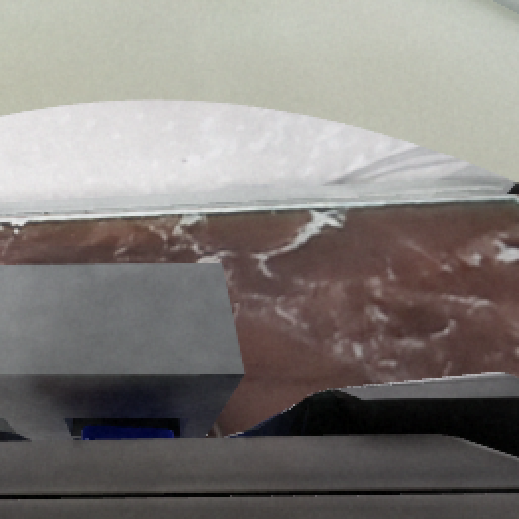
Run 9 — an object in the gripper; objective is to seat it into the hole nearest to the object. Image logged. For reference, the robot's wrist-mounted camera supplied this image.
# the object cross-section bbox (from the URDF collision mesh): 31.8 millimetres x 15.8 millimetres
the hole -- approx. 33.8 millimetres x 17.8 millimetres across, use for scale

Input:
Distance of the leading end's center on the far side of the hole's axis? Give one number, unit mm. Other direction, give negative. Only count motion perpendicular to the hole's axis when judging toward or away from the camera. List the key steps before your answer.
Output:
Leading end at x=127, y=431, hole at x=126, y=427
Gap along the axis ≈ 0.6 mm
Pushed straight in, it lands at x=127, y=429
Its miss has a component of 1.7 px further from the camera
Scale that way ≈ 1.03 px/mm
Offset = 1.7 / 1.03 = 1.7 mm
=> 1.7
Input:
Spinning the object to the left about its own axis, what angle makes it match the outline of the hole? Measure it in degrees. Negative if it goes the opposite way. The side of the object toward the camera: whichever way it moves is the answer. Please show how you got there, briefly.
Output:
Across its leading end, its midline runs from x=82, y=429 to x=171, y=433
Matched to the hole, that would run from x=82, y=431 to x=172, y=431
So it's rolled about 9° to the right
=> 9
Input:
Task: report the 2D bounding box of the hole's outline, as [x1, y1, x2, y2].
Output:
[64, 417, 189, 436]
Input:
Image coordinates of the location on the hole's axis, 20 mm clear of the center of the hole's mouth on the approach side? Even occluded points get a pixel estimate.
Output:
x=127, y=505
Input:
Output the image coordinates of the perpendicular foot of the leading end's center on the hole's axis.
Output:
x=126, y=429
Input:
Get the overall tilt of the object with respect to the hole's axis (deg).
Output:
0°
